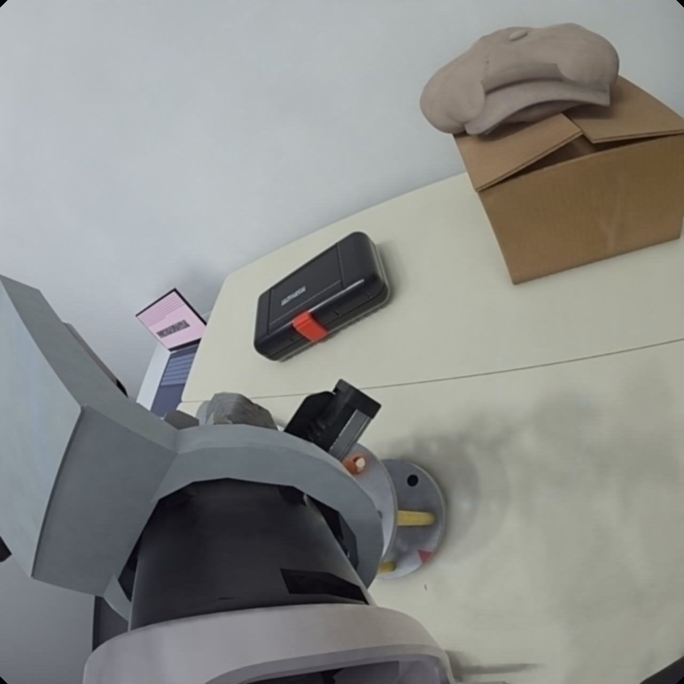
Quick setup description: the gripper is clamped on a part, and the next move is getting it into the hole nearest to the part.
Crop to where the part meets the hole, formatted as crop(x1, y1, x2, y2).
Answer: crop(310, 420, 410, 520)
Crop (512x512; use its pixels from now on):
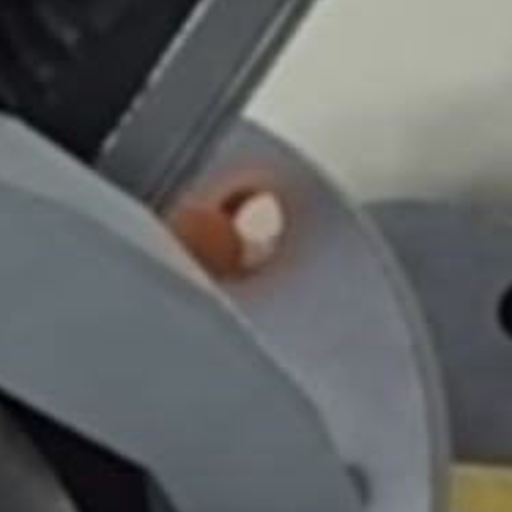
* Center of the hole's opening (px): [245, 227]
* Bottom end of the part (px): [221, 252]
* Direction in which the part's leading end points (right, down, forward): [0.57, 0.46, 0.68]
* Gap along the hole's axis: 1 mm
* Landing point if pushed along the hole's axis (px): [226, 254]
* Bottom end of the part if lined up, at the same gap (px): [240, 225]
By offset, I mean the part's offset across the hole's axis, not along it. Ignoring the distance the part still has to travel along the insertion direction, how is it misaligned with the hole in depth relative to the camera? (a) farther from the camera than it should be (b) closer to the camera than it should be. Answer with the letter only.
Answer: a
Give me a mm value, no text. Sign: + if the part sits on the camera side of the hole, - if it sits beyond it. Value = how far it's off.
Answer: -2
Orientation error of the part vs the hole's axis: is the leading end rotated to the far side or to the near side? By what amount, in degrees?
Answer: 1° to the far side
